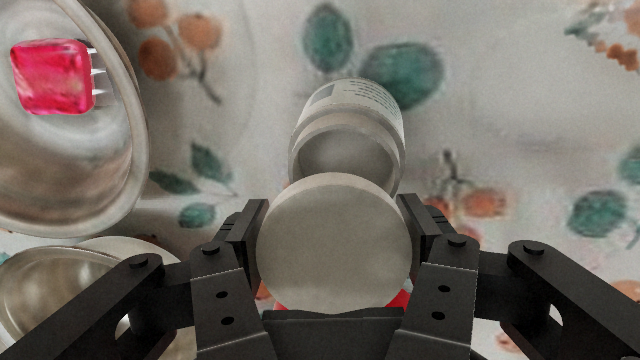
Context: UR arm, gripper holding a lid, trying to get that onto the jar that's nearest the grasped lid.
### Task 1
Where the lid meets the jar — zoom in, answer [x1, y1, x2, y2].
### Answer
[150, 10, 480, 340]
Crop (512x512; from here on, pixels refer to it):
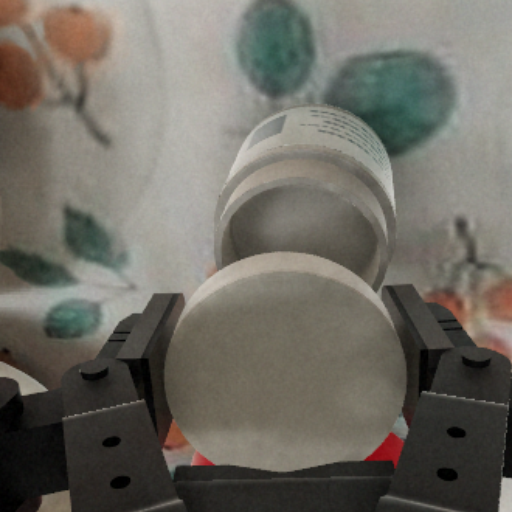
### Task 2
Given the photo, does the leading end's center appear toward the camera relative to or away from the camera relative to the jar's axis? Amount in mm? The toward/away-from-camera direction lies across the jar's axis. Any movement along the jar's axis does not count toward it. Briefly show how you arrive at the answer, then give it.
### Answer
Leading end at (284, 358), jar at (299, 257)
Gap along the axis ≈ 22.0 mm
Pushed straight on, it lands at (293, 302)
Its miss has a component of 45.0 px away from the camera
Scale that way ≈ 3.33 px/mm
Offset = 45.0 / 3.33 = 13.5 mm
Final answer: Away, 13.5 mm
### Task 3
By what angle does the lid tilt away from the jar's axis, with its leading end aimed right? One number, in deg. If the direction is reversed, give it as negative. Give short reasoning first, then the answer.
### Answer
Leading end at (284, 358)
10 mm back along its center line: (284, 380)
If it were straight, that would be at (279, 388)
The difference has a component of 3.6 px right
At about 4.71 px/mm, that's 3.6 / 4.71 = 0.8 mm
Its back end leans asin(0.8 / 10) = 5° that way, so its leading end points left
Final answer: -5
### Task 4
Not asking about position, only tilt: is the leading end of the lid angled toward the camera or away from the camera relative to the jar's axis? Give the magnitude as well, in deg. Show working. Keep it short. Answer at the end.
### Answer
Leading end at (284, 358)
10 mm back along its center line: (284, 380)
If it were straight, that would be at (279, 388)
The difference has a component of 8.0 px toward the camera
At about 3.5 px/mm, that's 8.0 / 3.5 = 2.3 mm
Its back end leans asin(2.3 / 10) = 13° that way, so its leading end points away from the camera
Final answer: Away, 13°
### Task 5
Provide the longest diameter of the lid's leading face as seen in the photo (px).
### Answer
224 px
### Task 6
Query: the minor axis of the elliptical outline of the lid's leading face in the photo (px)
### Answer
200 px
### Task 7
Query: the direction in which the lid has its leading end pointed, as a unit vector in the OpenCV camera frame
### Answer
[0.03, -0.33, 0.94]
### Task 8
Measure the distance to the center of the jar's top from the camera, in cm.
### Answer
15.4 cm
